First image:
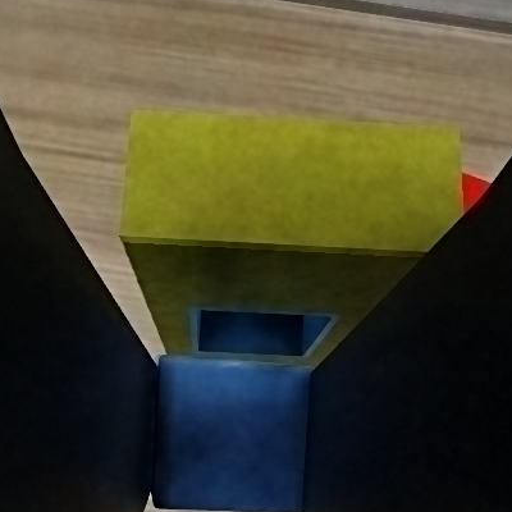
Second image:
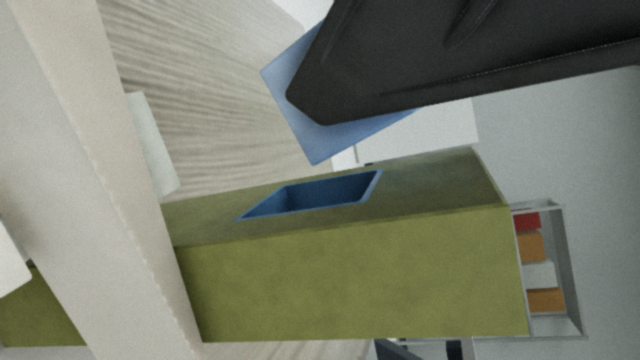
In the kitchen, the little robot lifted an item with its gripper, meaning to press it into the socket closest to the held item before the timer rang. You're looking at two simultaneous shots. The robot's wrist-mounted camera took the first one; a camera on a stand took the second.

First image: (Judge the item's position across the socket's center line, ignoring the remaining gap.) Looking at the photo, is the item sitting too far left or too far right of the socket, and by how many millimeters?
Too far left, 6.8 mm

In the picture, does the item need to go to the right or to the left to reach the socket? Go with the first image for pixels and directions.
It needs to go to the right.
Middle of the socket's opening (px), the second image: (314, 192)
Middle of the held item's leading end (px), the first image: (226, 359)
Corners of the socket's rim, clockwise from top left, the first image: (192, 309), (332, 316), (304, 356), (198, 351)
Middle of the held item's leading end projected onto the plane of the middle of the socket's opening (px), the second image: (386, 173)
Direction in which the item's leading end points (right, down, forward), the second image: [0.48, 0.88, 0.06]
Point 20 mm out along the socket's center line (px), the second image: (296, 120)
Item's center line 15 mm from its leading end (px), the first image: (220, 429)
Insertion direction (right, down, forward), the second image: [0.24, 0.95, 0.18]
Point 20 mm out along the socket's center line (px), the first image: (253, 412)
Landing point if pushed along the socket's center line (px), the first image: (228, 305)

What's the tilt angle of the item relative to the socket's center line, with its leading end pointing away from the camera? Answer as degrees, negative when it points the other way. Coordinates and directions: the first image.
-15.8

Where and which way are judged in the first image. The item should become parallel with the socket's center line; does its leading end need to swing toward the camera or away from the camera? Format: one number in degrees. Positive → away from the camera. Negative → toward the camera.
+15.8
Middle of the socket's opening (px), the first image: (256, 336)

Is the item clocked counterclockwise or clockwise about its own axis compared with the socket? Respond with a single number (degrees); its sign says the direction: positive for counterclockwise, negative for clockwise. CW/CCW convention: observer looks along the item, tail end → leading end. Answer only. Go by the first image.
-9.4

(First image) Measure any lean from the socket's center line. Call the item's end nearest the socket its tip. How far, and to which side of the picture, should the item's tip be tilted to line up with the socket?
2.0° to the left

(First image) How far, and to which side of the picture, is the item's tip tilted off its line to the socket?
2.0° to the right

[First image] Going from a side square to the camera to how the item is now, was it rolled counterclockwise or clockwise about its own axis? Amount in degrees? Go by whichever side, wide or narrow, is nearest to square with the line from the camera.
Clockwise, 9.5°

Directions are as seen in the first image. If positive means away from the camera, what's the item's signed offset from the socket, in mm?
-19.3 mm
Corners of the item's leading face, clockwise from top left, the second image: (310, 168), (350, 144), (438, 98), (417, 112)
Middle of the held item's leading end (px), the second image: (377, 131)
